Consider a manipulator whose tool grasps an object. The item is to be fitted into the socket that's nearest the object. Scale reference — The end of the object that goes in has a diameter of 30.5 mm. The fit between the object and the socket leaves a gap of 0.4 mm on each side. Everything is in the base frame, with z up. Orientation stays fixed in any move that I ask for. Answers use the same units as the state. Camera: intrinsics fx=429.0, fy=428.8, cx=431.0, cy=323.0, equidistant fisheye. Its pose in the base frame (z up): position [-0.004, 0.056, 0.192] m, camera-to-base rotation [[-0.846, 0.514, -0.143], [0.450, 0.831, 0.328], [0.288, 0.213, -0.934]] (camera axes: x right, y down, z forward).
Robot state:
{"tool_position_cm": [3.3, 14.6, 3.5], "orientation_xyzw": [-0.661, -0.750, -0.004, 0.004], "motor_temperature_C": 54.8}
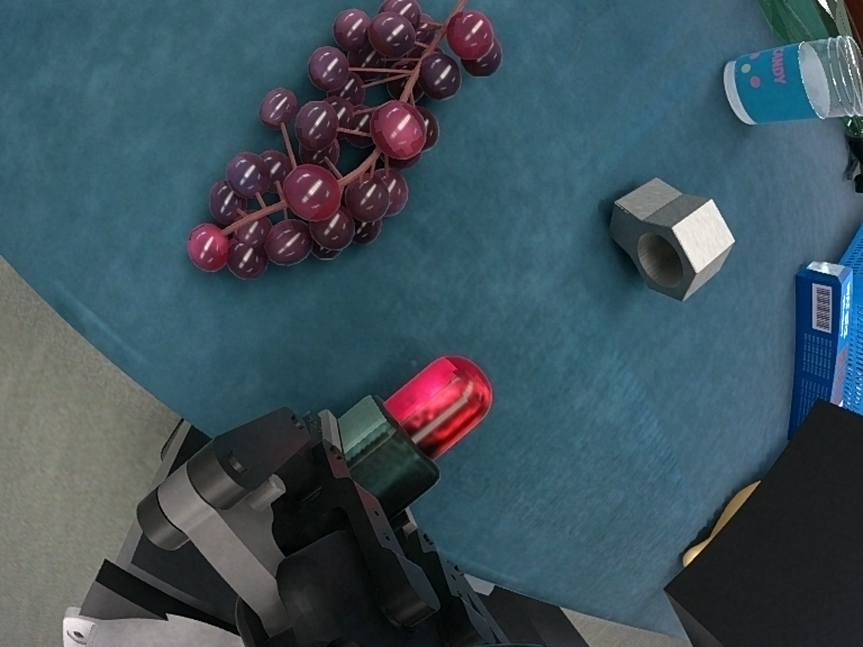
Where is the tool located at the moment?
[3.3, 14.6, 3.5]

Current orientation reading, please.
[-0.661, -0.750, -0.004, 0.004]
